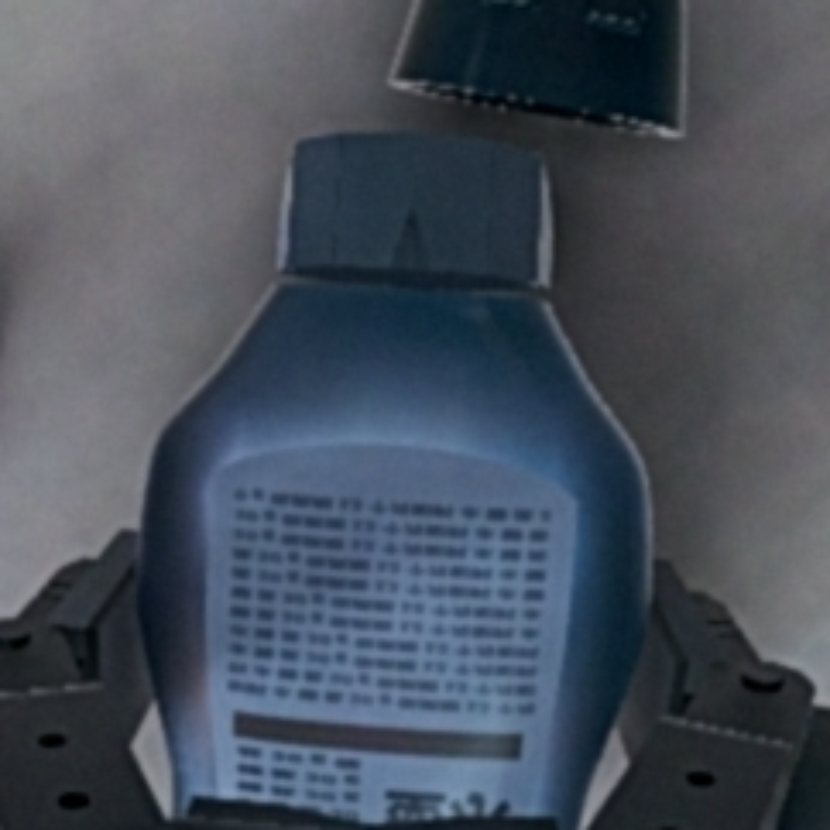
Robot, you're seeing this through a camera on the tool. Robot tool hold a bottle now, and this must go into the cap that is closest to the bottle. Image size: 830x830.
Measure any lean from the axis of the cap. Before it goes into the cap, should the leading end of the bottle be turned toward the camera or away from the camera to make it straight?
toward

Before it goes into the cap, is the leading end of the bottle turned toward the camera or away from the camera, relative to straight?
away

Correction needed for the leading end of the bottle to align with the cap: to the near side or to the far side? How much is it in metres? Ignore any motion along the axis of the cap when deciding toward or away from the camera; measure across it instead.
Can't tell exactly from this view: somewhere between 0.0190 m to the near side and 0.0100 m to the far side. I'd look again from closer, or from another side.

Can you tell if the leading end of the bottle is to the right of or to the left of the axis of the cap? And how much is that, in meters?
Left, 0.0137 m

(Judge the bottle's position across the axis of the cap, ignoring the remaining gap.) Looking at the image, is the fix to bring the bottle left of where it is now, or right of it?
The fix is to bring it right.

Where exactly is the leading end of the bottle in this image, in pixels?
[419, 158]

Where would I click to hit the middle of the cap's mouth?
[534, 108]

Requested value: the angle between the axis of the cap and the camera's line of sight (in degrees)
87 degrees

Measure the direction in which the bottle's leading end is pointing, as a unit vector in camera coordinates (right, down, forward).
[0.06, -1.00, 0.05]

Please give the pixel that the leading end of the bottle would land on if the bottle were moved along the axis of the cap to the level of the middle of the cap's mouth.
[431, 89]

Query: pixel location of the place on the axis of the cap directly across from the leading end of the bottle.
[522, 176]
